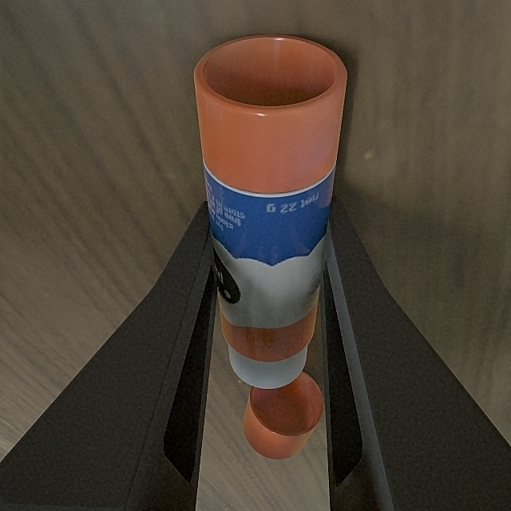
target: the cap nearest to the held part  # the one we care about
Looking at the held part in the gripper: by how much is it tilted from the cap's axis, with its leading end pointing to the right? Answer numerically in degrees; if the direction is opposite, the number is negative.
+8

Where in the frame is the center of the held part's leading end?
(267, 353)

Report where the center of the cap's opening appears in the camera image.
(286, 399)

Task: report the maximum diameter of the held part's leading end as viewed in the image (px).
77 px

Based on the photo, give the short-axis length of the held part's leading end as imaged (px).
67 px

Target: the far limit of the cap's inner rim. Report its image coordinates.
(296, 370)

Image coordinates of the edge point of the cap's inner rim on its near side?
(276, 431)

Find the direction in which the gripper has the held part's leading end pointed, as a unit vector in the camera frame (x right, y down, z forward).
[0.01, 0.66, 0.75]

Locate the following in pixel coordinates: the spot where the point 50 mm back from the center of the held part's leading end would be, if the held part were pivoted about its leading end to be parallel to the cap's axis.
(299, 249)

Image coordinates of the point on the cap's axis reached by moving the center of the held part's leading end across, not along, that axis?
(304, 356)

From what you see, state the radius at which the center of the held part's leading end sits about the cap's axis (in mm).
11.8 mm
